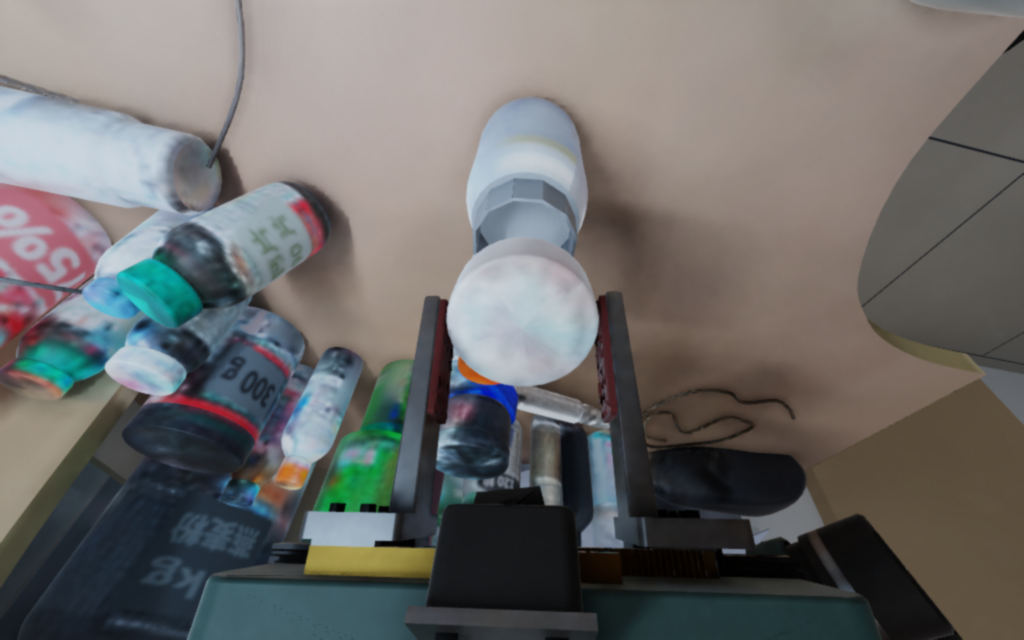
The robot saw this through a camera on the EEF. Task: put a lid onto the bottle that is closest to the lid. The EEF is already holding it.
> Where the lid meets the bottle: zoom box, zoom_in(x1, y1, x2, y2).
zoom_in(390, 180, 640, 430)
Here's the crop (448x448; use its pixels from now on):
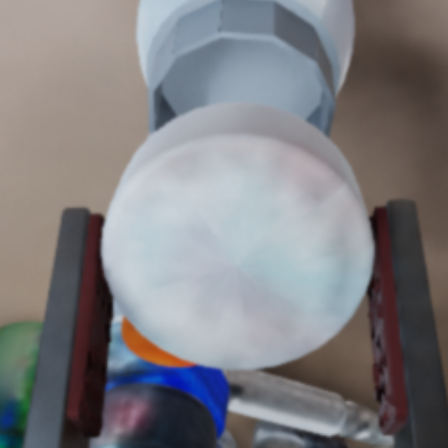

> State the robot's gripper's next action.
Swing the lid's tail end 16.7 deg farther from the camera, pivoting on its leading end. Shift the lid 3 mm closer to the camera. Then push it straight on.
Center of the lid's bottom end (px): (238, 218)
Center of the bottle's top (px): (239, 118)
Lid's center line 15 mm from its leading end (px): (236, 253)
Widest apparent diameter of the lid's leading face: 242 px
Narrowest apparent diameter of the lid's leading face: 216 px
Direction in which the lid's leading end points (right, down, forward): [0.05, -0.49, 0.87]
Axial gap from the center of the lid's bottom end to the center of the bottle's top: 32 mm
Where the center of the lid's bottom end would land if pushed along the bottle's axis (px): (243, 128)
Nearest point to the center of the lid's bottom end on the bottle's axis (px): (234, 207)
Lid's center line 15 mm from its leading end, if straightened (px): (235, 270)
